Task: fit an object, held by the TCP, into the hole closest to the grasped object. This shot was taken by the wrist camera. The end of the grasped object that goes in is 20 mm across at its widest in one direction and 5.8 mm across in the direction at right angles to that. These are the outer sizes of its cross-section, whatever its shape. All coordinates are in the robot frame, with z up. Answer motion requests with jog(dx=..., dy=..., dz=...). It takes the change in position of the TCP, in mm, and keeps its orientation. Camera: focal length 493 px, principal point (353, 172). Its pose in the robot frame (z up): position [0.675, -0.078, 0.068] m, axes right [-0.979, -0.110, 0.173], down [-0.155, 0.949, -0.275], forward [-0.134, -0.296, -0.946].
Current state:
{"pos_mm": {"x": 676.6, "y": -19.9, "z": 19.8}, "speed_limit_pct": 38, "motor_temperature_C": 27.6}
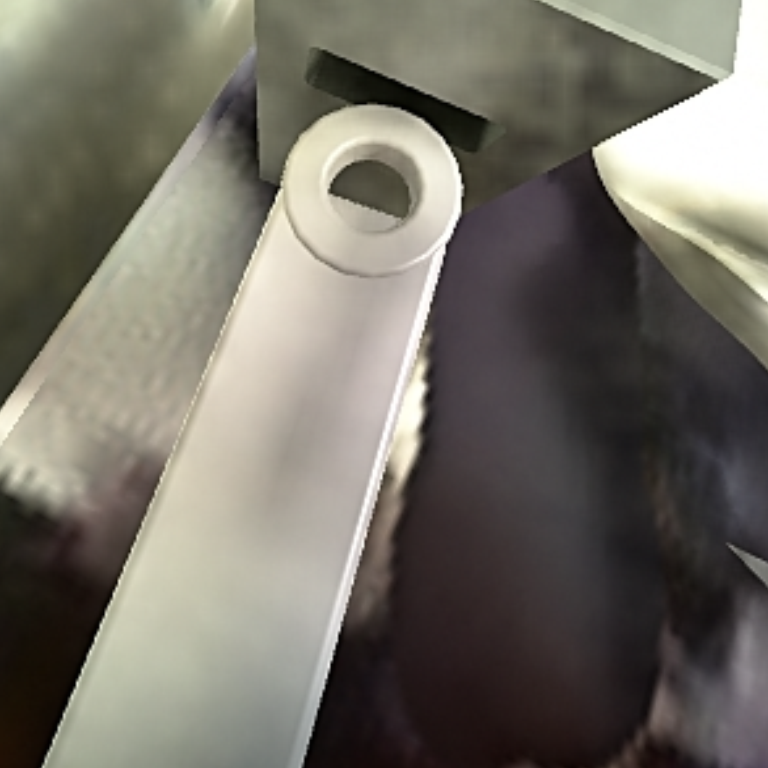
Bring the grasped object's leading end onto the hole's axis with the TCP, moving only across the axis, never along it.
jog(dx=0.4, dy=-0.1, dz=2.2)
